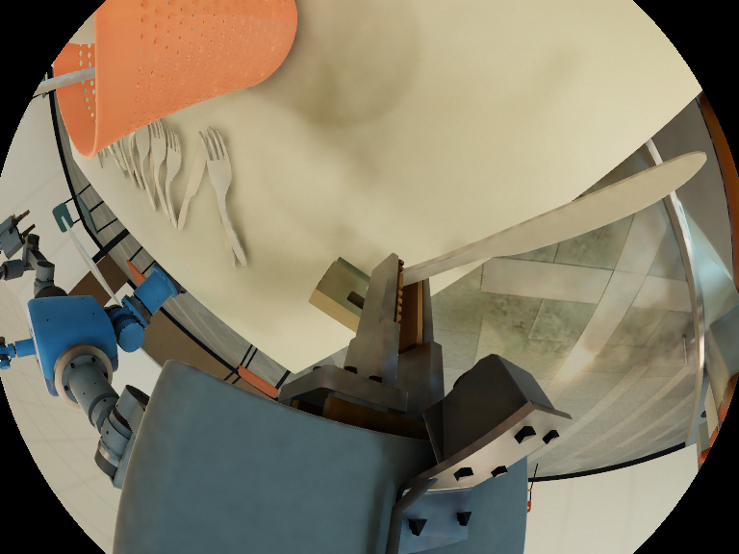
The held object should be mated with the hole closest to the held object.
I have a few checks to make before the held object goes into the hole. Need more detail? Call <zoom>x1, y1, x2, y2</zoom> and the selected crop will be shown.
<zoom>330, 230, 430, 330</zoom>
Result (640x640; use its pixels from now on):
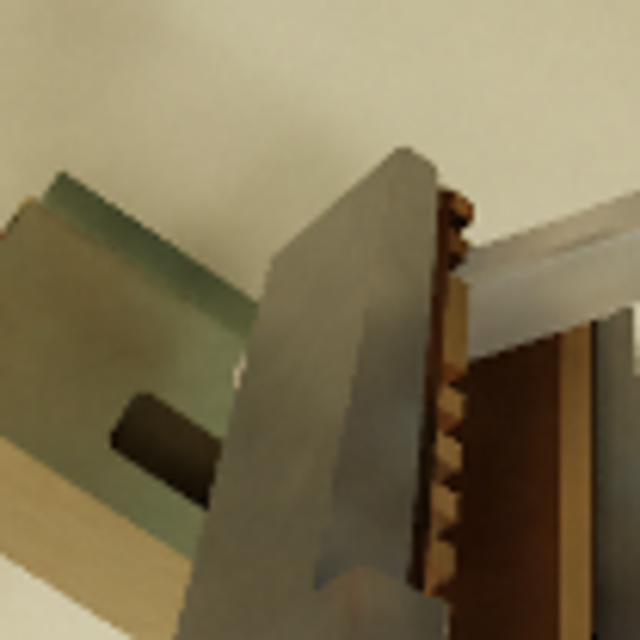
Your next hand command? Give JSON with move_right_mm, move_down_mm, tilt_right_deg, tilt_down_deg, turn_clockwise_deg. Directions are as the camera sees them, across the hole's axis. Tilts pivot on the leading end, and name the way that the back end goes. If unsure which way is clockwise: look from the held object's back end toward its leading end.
{"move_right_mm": -2.7, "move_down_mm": 4.4, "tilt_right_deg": -9, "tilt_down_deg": -7, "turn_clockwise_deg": 18}
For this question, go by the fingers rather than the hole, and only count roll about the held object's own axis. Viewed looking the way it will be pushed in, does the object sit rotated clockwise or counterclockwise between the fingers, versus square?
counterclockwise
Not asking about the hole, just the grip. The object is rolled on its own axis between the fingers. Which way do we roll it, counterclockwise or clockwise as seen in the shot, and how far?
Clockwise, 8°
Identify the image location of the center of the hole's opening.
[187, 457]
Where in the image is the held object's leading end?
[248, 386]
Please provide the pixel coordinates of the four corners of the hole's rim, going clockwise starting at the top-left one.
[139, 385], [268, 470], [235, 530], [103, 444]
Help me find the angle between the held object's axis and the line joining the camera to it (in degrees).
31
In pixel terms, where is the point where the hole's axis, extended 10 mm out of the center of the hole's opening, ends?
[223, 426]
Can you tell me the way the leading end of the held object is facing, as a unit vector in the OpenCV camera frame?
[-0.49, 0.22, 0.84]
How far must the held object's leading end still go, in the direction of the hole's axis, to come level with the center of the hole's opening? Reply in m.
0.009 m
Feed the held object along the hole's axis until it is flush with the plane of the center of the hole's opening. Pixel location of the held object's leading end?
[215, 416]
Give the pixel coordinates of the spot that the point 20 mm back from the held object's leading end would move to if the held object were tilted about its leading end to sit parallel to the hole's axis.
[336, 306]
